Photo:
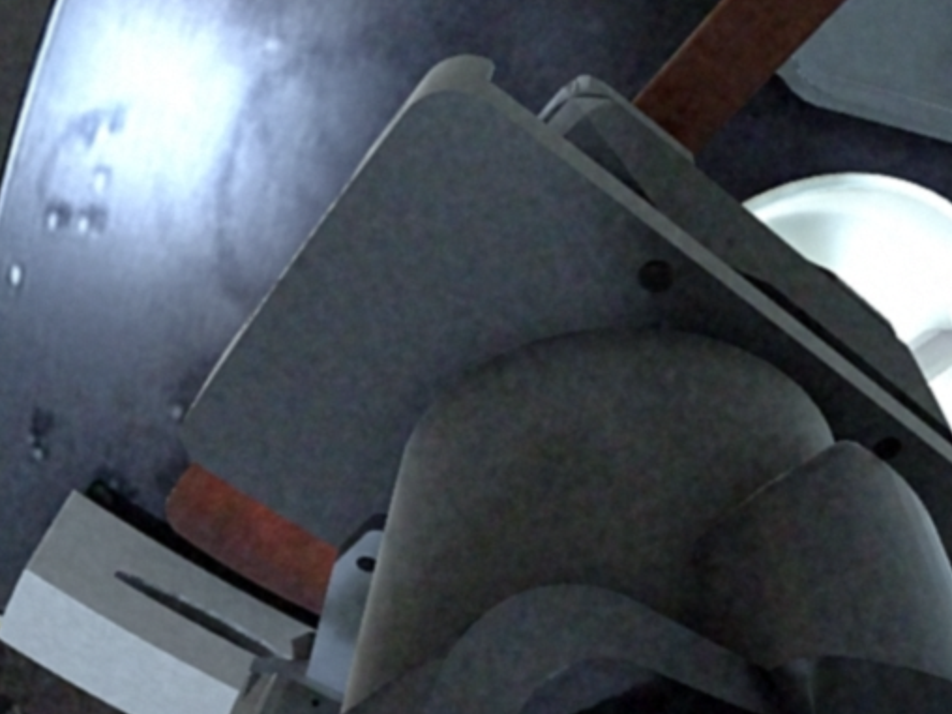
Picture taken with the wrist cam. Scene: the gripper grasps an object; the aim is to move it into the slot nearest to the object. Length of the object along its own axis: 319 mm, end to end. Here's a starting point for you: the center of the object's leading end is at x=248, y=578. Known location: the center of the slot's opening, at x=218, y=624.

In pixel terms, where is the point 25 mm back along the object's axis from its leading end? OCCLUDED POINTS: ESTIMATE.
x=280, y=543
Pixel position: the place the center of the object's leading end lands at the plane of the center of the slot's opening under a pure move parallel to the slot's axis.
x=225, y=606
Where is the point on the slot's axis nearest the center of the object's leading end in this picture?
x=241, y=596
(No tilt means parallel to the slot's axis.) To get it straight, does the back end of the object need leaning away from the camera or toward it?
Away from the camera
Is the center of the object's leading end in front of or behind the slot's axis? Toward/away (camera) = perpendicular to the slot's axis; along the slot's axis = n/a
Behind
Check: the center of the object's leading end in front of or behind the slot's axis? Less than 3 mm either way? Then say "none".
Behind
